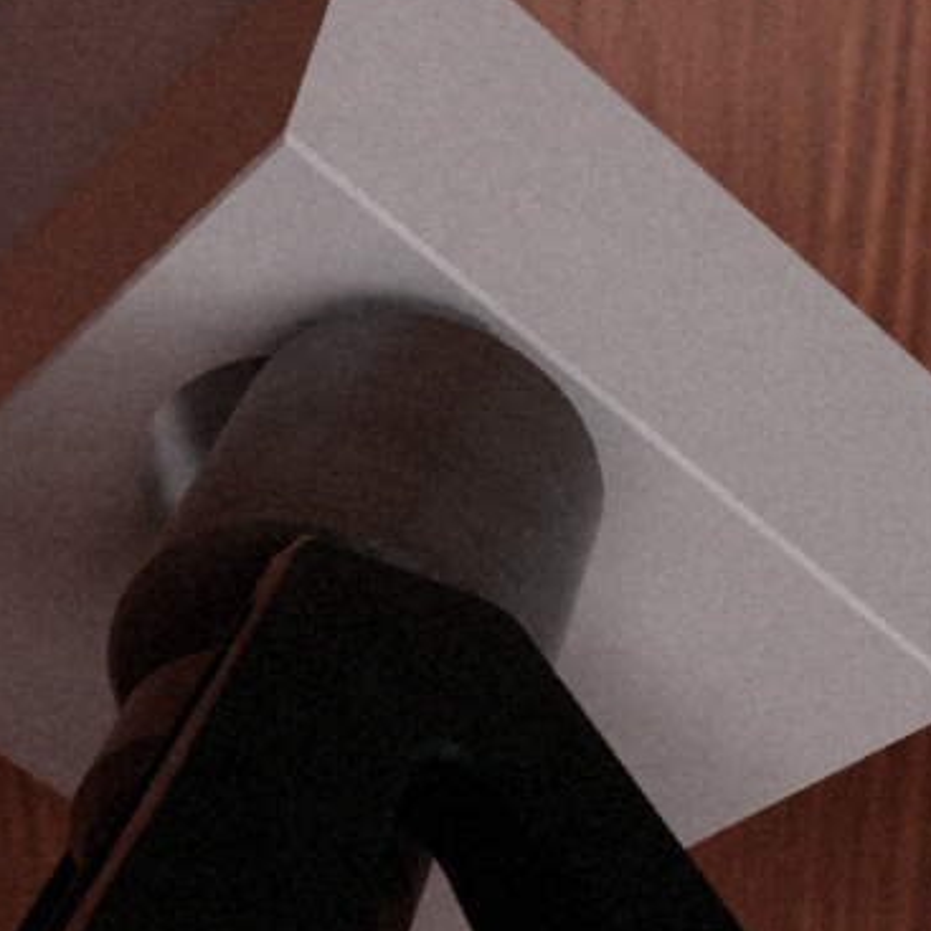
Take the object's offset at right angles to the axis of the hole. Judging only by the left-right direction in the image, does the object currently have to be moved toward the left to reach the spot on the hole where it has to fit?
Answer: Yes
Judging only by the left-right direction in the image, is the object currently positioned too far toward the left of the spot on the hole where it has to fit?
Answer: No
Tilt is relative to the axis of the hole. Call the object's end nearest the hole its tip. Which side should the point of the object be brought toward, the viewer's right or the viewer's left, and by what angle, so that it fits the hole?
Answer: The viewer's left, 7°
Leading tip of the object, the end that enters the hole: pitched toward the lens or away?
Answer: Away
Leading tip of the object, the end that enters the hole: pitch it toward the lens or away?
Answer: Toward the lens
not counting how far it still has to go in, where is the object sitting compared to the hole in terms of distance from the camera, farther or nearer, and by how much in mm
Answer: nearer, 10.0 mm
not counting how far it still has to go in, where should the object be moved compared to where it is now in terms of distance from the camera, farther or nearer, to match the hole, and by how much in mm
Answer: farther, 10.0 mm
